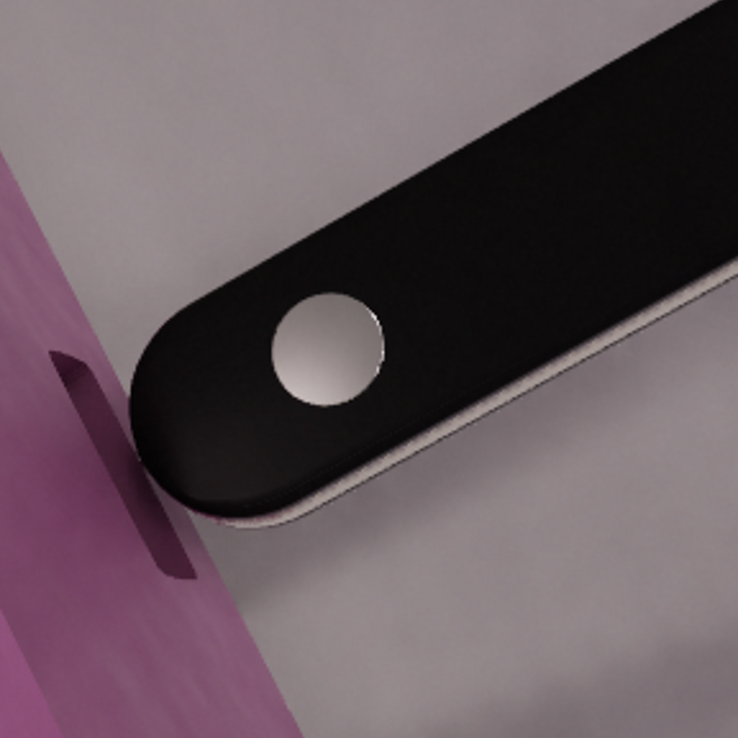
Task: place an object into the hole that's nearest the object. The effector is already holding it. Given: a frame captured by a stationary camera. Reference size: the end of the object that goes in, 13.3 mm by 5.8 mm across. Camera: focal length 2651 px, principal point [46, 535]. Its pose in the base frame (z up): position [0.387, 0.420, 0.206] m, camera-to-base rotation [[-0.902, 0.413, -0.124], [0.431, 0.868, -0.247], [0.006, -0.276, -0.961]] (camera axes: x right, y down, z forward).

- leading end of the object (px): [148, 466]
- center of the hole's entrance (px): [123, 465]
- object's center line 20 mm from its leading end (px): [458, 292]
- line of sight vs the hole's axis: 75.7°
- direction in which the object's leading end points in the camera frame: [-0.85, 0.48, 0.23]
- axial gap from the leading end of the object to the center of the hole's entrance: 1 mm
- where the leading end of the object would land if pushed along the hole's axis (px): [136, 473]
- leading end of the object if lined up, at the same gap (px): [135, 457]
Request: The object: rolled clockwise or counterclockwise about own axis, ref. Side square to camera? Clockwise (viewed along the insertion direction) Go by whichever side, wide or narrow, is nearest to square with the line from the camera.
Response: clockwise
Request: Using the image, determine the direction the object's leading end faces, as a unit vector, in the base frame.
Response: [0.93, -0.01, -0.36]
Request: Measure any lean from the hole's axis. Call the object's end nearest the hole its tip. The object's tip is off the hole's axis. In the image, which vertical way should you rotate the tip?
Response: Down
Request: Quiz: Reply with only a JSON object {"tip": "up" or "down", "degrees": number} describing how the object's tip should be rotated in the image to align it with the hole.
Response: {"tip": "down", "degrees": 1.5}
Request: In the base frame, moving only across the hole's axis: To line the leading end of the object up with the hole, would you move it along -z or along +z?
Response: +z
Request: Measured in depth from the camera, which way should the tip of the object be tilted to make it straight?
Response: Away from the camera
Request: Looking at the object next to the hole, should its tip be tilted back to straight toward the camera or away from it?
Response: Its tip should be tilted back away from the camera.
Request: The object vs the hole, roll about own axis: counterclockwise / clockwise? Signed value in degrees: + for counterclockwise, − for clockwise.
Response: -2.0
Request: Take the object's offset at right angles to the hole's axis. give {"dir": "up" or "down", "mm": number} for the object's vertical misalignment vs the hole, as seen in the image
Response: {"dir": "down", "mm": 1}
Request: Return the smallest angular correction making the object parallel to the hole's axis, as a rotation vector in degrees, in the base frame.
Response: [0, 4, 1]
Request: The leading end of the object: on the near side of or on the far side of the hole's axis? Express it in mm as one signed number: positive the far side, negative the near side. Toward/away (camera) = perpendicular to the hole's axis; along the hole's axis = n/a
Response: 2
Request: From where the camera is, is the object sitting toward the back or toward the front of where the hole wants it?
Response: back
